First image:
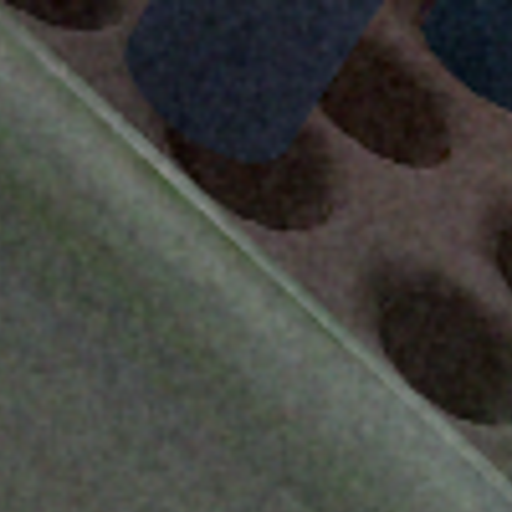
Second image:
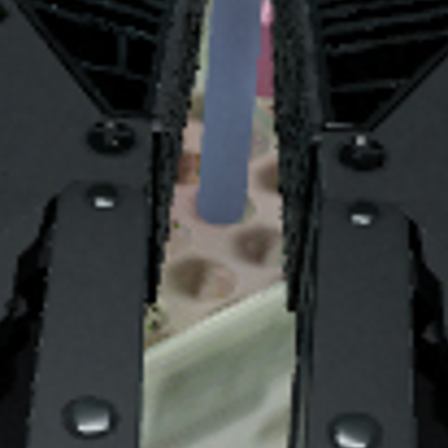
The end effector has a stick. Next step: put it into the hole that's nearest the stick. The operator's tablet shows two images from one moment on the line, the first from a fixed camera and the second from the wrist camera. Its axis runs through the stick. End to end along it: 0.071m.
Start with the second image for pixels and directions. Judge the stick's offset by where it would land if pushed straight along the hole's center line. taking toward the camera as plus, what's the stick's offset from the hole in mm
+2.7 mm

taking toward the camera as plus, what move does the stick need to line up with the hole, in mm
-2.7 mm

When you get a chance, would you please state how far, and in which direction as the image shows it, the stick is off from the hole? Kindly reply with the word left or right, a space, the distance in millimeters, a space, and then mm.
left 1.8 mm

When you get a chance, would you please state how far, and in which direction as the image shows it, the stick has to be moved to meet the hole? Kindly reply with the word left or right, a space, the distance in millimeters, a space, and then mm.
right 1.8 mm

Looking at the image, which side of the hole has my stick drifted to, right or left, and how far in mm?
Left, 1.8 mm

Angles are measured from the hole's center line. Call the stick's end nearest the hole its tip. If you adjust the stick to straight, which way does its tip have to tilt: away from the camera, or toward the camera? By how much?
Away from the camera, 2 degrees
